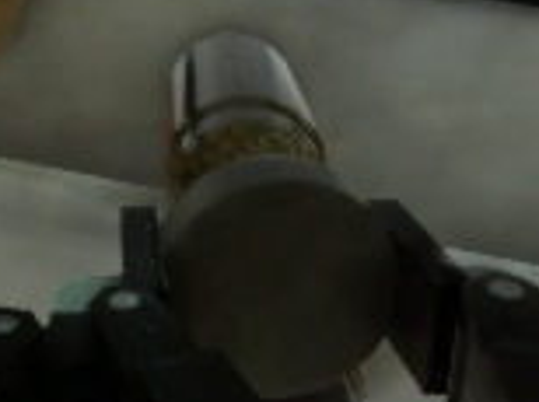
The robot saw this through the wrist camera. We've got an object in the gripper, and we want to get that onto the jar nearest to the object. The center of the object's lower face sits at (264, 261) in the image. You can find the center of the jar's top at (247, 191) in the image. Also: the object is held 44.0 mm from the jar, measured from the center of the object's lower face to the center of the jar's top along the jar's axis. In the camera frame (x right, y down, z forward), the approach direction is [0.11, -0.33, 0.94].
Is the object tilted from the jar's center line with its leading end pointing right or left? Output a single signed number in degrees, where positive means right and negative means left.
-7
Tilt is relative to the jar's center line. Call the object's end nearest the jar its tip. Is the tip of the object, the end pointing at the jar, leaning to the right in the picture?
No
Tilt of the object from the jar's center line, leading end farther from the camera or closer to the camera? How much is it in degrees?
Farther, 2 degrees
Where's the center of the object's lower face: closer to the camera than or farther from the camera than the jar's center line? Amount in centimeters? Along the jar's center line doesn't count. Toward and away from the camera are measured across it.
Closer, 0.46 cm
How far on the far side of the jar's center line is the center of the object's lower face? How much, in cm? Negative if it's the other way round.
-0.46
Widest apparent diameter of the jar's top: 158 px
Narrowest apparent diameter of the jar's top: 140 px
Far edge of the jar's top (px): (260, 259)
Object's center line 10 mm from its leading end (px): (275, 285)
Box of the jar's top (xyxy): [169, 118, 327, 260]
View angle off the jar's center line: 25 degrees
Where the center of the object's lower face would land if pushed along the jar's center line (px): (248, 174)
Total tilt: 7 degrees
